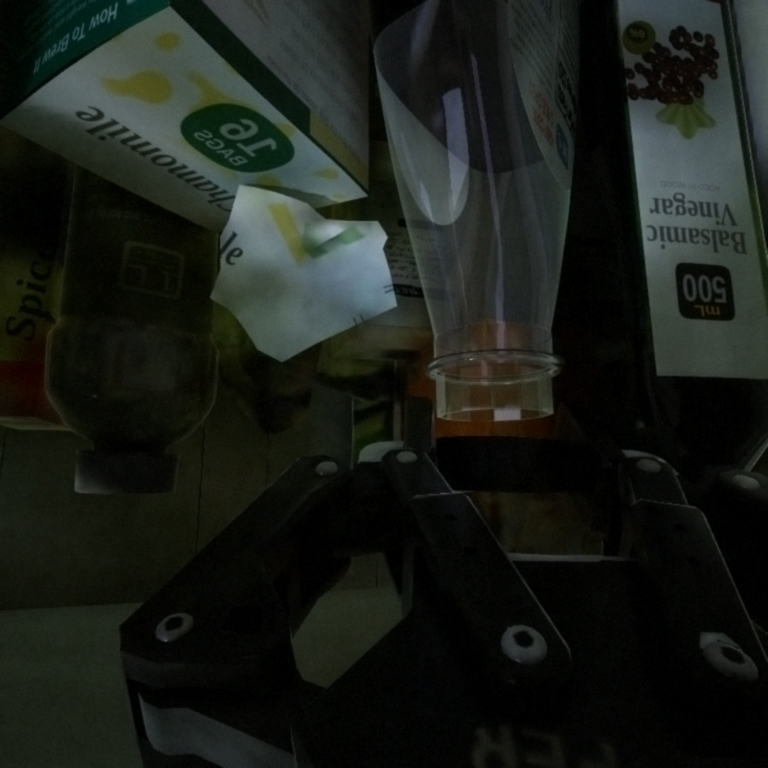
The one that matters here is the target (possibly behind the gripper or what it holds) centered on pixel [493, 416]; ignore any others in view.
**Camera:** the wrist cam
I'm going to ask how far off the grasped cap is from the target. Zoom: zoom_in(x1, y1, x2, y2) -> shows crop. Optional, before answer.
zoom_in(420, 380, 620, 580)
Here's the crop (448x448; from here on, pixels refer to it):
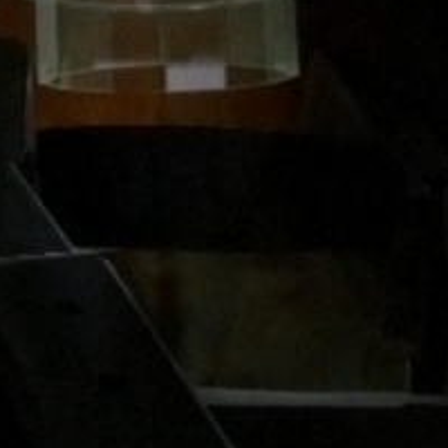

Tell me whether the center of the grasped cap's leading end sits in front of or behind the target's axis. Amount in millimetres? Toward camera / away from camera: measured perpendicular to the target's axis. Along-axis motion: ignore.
Can't tell exactly from this view: somewhere between 3.0 mm behind and 14.0 mm behind. I'd look again from closer, or from another side.
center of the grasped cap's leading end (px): [169, 133]
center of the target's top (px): [165, 81]
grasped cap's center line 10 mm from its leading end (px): [170, 208]
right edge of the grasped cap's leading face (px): [317, 133]
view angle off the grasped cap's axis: 86.5°
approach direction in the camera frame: [0.01, -0.98, 0.18]
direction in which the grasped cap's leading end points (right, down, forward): [0.02, -0.99, 0.16]
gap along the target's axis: 6.4 mm
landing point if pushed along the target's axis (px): [168, 86]
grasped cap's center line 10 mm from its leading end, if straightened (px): [171, 208]
